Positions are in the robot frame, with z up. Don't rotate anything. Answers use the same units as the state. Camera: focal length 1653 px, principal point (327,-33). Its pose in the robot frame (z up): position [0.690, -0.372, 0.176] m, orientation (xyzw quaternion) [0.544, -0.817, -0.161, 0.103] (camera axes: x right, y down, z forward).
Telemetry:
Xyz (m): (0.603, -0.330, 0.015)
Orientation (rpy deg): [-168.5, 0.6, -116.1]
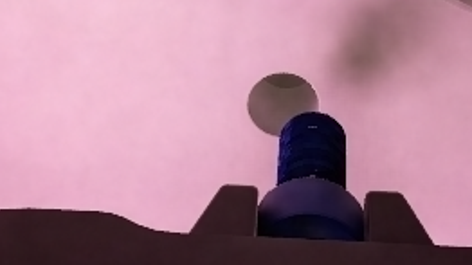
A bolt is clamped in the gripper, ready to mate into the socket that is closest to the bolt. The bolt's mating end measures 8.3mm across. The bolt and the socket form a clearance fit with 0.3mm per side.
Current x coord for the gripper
0.603 m
